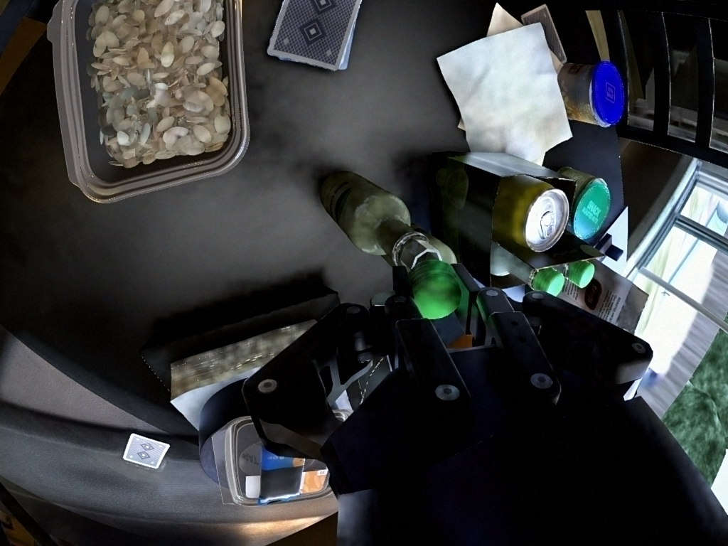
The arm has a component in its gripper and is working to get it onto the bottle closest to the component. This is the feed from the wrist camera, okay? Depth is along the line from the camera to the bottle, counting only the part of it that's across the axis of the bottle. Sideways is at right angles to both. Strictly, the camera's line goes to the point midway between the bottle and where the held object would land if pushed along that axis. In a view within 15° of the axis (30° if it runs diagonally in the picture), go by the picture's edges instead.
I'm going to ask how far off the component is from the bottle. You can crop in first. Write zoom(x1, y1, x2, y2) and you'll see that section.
zoom(330, 190, 470, 330)
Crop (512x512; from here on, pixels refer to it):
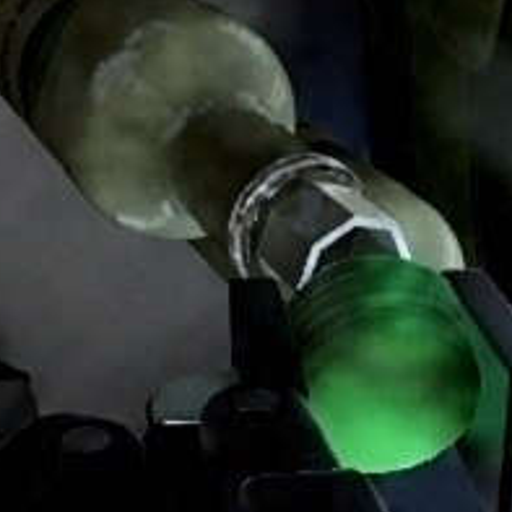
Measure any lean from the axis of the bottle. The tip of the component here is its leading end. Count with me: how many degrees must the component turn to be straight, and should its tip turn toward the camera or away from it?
8 degrees, toward the camera.
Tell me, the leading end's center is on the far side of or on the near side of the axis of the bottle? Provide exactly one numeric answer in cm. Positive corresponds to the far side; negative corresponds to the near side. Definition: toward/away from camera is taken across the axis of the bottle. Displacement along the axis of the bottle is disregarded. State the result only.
-0.94
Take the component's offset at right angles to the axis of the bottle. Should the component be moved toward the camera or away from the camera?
away from the camera
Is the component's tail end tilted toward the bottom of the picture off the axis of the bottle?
yes
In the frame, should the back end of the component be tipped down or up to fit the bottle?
up
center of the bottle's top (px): (355, 275)
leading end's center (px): (366, 323)
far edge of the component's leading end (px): (416, 372)
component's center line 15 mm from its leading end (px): (385, 398)
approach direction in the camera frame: [-0.35, -0.46, 0.81]
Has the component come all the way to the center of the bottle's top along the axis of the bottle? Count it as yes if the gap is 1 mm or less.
no
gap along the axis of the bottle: 1.85 cm
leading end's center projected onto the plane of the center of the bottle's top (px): (303, 264)
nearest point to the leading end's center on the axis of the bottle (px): (420, 333)
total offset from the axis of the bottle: 1.02 cm
